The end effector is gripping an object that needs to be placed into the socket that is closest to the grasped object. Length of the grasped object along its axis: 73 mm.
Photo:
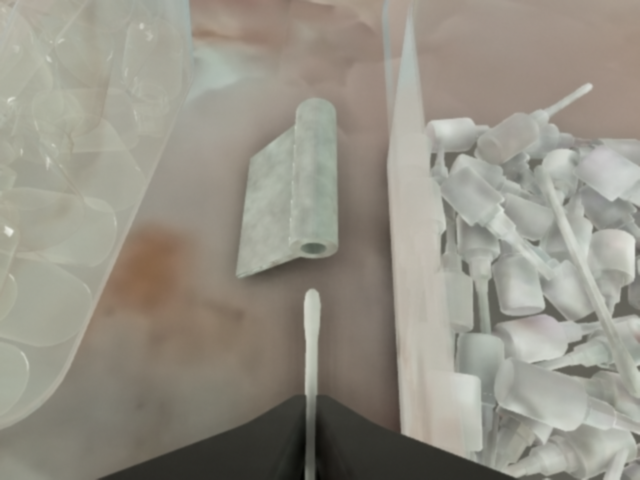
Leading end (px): [312, 289]
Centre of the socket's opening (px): [313, 248]
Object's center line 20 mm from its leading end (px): [311, 372]
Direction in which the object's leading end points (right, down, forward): [0.00, -0.95, 0.32]
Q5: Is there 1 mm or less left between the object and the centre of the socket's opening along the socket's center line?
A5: No
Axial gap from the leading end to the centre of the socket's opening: 10 mm
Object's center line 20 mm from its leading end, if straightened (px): [310, 371]
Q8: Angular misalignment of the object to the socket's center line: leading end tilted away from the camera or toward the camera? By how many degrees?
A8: 8° toward
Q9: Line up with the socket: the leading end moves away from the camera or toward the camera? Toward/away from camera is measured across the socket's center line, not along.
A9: Toward
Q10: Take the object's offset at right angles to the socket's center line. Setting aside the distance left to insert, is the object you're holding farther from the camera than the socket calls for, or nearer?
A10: Farther
